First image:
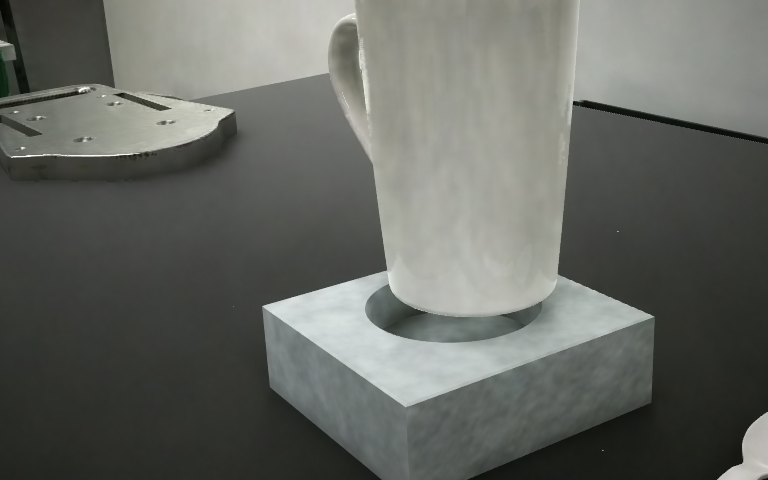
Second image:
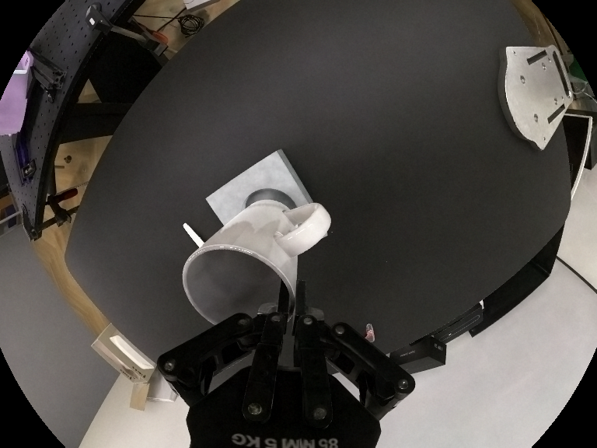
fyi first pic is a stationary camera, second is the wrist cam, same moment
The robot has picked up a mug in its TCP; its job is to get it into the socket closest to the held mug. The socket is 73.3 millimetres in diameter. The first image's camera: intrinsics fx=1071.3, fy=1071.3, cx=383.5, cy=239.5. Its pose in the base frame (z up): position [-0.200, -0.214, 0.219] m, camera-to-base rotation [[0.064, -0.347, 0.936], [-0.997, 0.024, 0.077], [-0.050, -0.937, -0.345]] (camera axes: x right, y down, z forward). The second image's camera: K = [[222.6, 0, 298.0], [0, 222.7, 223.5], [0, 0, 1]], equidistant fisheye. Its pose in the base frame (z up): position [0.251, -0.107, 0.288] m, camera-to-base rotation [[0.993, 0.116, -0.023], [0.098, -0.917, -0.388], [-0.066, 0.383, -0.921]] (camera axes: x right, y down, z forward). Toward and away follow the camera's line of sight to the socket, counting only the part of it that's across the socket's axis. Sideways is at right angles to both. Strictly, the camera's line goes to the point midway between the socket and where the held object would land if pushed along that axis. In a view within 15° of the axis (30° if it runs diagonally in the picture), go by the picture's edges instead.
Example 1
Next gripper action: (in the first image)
Move the mug 8 mm to the left and 2 mm toward the viewer. Then push it straight in.
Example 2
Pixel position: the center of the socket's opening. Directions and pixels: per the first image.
(452, 304)
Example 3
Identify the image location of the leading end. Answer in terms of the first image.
(472, 283)
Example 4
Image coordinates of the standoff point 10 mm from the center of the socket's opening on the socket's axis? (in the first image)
(452, 281)
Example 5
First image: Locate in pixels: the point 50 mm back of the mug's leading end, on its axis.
(469, 167)
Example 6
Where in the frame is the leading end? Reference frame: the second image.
(269, 226)
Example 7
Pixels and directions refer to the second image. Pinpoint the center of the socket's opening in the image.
(269, 217)
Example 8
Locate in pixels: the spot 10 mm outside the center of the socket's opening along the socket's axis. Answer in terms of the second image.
(267, 220)
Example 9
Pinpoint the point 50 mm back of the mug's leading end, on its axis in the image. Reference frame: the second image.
(259, 246)
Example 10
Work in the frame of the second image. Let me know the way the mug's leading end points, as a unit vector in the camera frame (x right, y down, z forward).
[0.08, -0.38, 0.92]
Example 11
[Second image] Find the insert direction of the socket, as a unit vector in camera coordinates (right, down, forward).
[0.07, -0.38, 0.92]
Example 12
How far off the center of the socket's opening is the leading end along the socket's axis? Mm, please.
8 mm
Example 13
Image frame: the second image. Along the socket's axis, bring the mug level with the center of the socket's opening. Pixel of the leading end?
(270, 224)
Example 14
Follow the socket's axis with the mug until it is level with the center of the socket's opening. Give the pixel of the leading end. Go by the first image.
(472, 301)
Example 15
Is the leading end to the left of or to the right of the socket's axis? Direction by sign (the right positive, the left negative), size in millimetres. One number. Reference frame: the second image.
5
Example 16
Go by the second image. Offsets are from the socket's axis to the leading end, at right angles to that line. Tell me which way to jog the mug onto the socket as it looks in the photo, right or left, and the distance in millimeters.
Left, 5 millimeters
